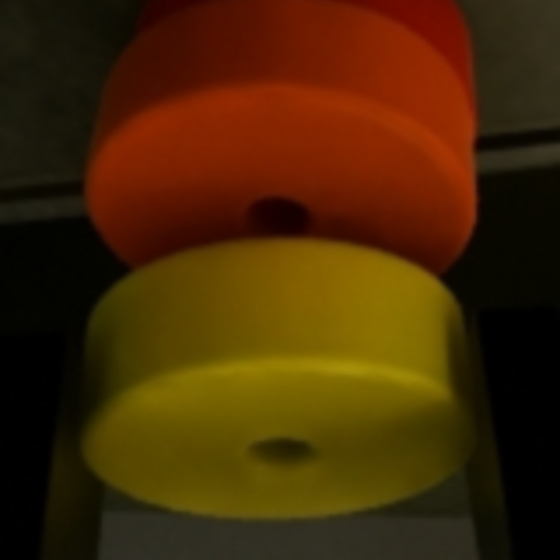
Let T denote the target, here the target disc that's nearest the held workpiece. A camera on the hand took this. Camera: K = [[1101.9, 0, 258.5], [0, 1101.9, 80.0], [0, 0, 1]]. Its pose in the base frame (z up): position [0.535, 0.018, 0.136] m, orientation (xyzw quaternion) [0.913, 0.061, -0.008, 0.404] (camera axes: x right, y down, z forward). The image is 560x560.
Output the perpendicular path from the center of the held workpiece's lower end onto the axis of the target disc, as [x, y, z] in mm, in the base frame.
[-1.2, 11.0, 0.0]

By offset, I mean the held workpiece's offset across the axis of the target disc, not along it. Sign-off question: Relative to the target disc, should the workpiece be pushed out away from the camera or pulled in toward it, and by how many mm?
In toward the camera, 11 mm

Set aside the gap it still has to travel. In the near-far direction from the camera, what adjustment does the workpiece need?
Move it nearer the camera.

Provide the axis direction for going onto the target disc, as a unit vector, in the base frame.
[0.00, 0.00, -1.00]

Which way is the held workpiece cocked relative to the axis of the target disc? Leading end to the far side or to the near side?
near side

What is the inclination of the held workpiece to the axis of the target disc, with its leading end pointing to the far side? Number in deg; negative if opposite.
-2

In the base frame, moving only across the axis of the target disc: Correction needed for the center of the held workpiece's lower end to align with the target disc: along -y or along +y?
+y

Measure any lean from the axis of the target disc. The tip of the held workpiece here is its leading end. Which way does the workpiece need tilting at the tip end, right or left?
Right

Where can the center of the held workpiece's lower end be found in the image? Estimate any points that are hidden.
(275, 330)

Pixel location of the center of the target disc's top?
(278, 222)

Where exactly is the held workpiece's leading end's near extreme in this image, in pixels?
(282, 230)

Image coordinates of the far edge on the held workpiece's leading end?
(269, 408)

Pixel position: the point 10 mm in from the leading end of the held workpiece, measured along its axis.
(278, 437)

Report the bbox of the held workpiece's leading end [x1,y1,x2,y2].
[88, 230, 461, 408]

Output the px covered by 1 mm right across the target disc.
11.6

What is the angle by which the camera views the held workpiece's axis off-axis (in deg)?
63°

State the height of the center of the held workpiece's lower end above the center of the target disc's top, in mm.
4 mm

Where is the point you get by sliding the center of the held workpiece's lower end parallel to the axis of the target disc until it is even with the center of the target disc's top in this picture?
(277, 291)

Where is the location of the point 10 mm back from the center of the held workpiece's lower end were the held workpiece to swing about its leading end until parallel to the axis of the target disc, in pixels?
(268, 435)

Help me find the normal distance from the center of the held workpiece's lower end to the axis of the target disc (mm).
11 mm
